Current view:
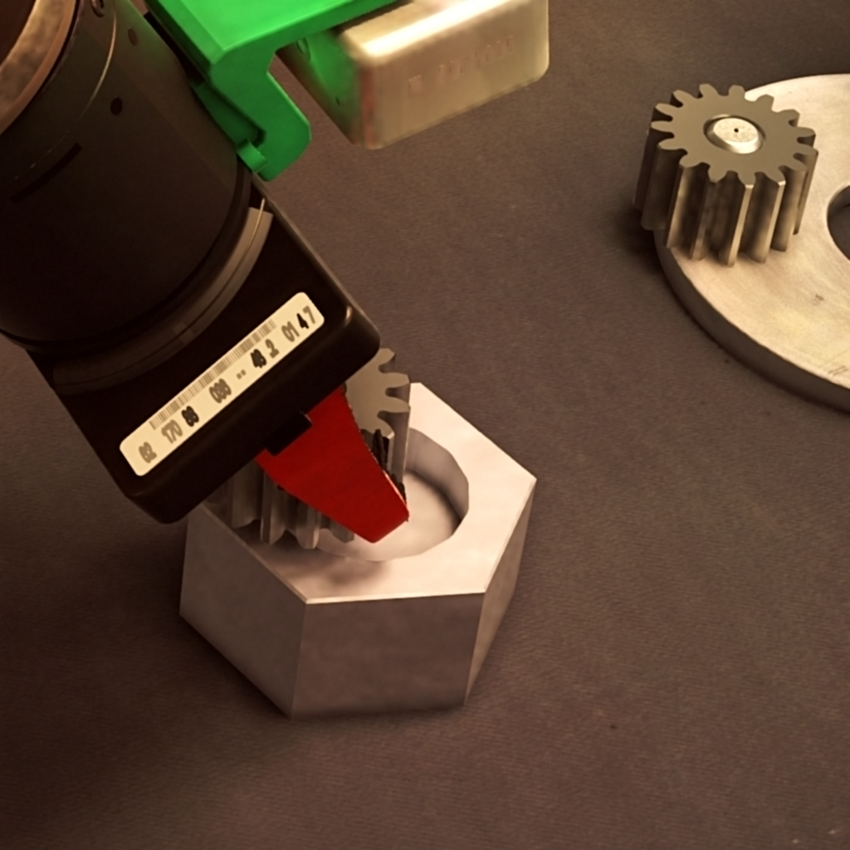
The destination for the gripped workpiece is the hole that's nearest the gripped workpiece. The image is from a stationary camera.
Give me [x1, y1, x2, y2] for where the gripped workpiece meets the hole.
[20, 290, 550, 820]
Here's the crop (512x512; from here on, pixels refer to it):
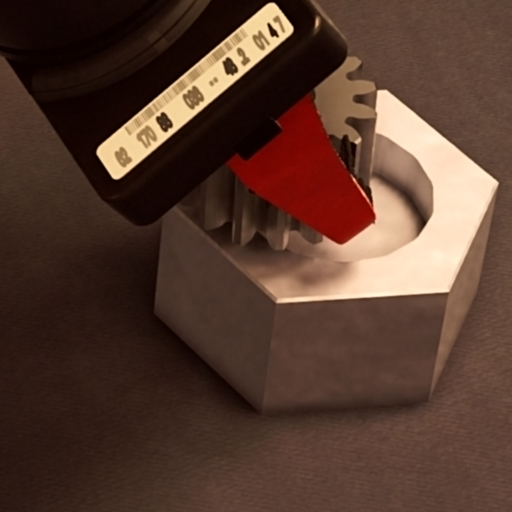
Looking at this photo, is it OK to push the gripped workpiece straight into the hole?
No. Tilt the gripped workpiece's back end 2° right and 2° away from the camera, pivoting on its bottom. Shift the gripped workpiece 13.7 mm right and 4.7 mm away from the camera. Then guide it straight in.
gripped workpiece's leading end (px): (271, 179)
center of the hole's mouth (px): (334, 190)
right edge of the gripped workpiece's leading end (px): (370, 190)
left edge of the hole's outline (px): (233, 176)
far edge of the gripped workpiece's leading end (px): (281, 112)
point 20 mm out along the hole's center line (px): (344, 121)
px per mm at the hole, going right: 4.6
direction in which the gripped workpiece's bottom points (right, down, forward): [-0.08, 0.72, 0.69]
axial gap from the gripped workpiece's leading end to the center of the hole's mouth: 4.9 mm
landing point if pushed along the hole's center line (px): (269, 196)
